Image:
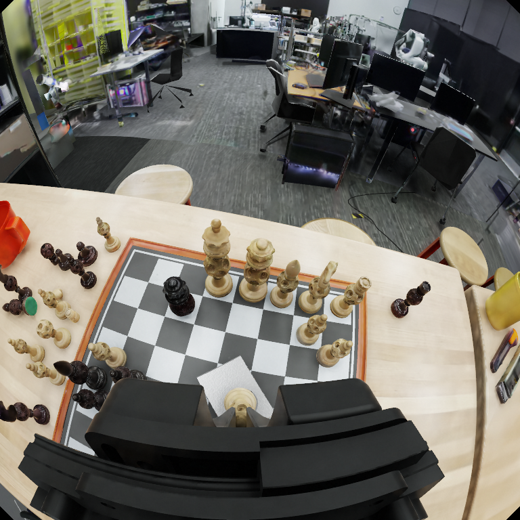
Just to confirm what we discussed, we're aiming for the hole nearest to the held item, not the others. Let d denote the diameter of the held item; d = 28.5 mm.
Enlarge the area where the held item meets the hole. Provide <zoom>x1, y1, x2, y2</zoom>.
<zoom>190, 360, 290, 460</zoom>
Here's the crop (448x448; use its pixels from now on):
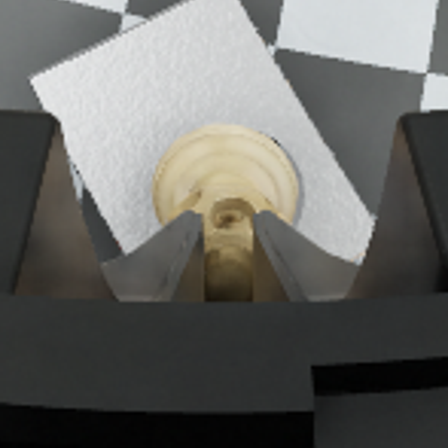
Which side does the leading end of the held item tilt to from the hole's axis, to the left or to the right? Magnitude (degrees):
0 degrees
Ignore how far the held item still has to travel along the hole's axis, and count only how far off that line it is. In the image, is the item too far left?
Yes
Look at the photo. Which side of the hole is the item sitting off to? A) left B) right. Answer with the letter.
A
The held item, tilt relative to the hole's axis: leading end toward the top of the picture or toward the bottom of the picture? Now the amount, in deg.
Up, 12 degrees
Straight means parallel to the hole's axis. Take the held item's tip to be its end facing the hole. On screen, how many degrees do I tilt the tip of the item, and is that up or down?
12°, down
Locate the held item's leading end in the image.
[224, 192]
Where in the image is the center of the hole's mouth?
[231, 195]
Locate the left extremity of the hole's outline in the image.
[157, 192]
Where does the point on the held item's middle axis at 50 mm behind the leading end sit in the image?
[227, 257]
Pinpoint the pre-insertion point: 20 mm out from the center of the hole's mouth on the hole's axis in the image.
[234, 195]
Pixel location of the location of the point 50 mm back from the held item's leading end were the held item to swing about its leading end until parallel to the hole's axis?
[229, 191]
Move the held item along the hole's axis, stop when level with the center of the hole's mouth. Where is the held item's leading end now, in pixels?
[223, 192]
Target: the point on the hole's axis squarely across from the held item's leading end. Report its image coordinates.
[233, 195]
